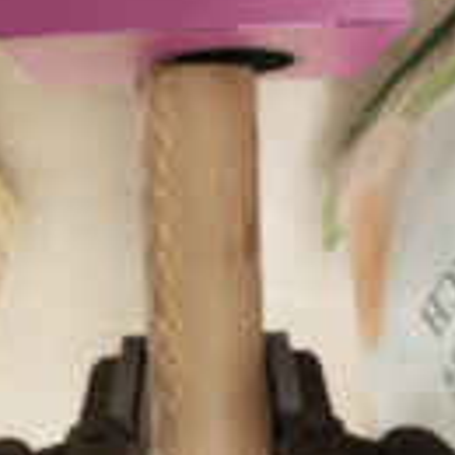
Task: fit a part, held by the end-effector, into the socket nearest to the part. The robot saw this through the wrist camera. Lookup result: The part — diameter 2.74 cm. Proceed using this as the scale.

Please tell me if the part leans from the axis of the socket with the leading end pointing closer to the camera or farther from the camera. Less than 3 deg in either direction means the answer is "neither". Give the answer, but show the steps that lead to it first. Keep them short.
If it were straight, the part would be seen about 78° from end-on
It's seen about 83° from end-on
Its rear end leans 83 - 78 = 5° farther from the camera, so its leading end points closer to the camera
So: Closer
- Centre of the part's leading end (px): (195, 70)
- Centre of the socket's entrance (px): (230, 63)
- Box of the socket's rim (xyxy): [166, 48, 295, 76]
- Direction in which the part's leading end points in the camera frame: [-0.03, -0.99, -0.14]
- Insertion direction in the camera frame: [-0.04, -1.00, -0.07]
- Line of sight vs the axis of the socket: 78 deg
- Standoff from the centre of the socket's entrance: 1.5 mm
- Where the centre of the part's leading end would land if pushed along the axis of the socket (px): (195, 64)
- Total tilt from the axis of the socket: 4 deg
